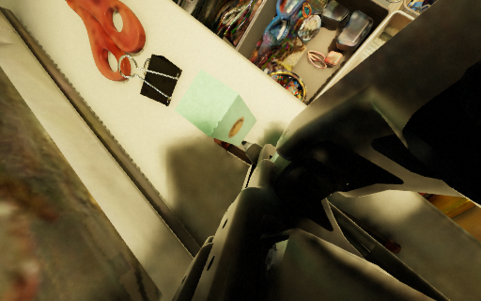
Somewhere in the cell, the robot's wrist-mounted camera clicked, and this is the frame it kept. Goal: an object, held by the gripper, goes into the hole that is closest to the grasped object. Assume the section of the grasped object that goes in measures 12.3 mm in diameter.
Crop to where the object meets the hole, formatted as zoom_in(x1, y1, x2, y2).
zoom_in(190, 70, 290, 170)
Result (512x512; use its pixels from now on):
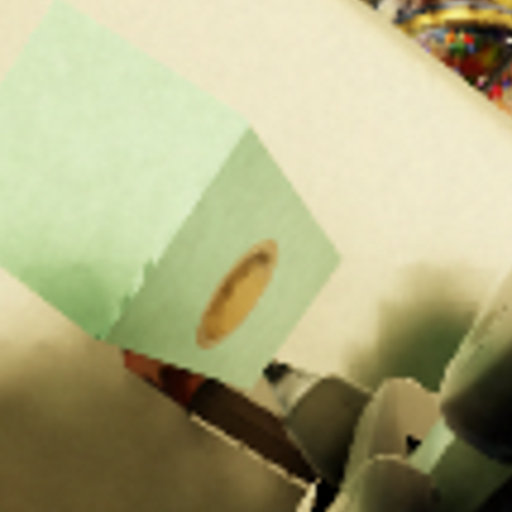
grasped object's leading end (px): (268, 366)
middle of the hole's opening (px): (238, 295)
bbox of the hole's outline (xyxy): [204, 250, 270, 339]
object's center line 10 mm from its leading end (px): (322, 413)
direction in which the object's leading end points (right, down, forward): [-0.68, -0.61, 0.40]
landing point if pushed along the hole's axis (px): (224, 334)

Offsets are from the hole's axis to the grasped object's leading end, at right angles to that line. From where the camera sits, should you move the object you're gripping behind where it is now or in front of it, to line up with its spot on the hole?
In front

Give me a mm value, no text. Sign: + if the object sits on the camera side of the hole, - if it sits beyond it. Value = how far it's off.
-4.3

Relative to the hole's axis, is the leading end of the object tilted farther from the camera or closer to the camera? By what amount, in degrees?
10 degrees farther

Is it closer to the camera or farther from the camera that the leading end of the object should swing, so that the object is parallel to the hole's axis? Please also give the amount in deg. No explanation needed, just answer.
10 degrees closer
